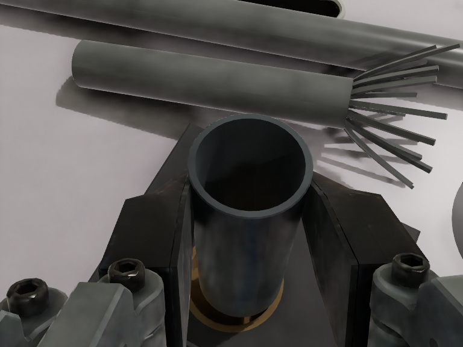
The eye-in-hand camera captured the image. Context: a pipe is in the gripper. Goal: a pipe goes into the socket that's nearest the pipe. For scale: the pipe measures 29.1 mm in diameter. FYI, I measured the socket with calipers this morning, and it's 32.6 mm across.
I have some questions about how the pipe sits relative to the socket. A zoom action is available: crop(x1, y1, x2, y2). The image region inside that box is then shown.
crop(120, 107, 360, 347)
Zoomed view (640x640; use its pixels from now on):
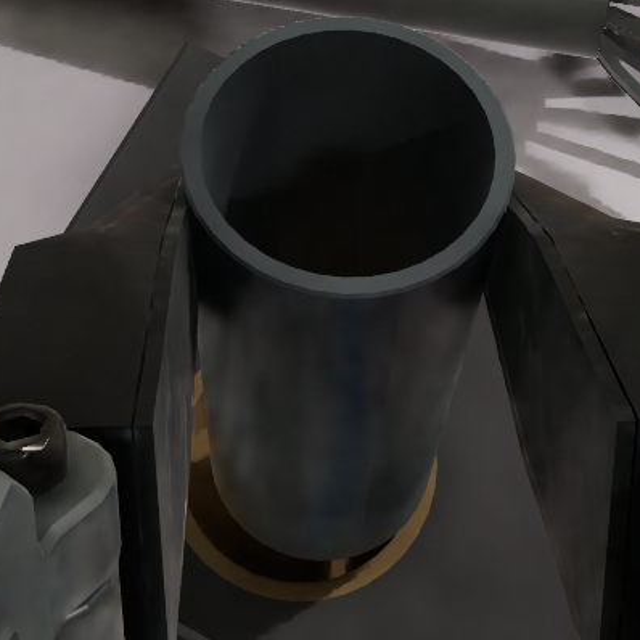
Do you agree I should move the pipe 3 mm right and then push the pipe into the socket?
Not yet. That move goes the wrong way. Swing the pipe's upper end 8° toward the bottom of the picture, pivoting on its lower end. Shift the pipe 3 mm left. Then slide it straight in.
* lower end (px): (321, 451)
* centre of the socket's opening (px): (299, 458)
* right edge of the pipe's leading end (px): (431, 451)
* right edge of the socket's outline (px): (419, 459)
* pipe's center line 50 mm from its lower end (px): (336, 272)
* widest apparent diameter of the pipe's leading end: 221 px
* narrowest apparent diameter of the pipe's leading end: 209 px
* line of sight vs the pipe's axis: 21°
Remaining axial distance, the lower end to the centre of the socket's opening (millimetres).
Unclear when looking along the axis: roughly 0 to 9 mm. A side view would settle it.
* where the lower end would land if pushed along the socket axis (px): (319, 461)
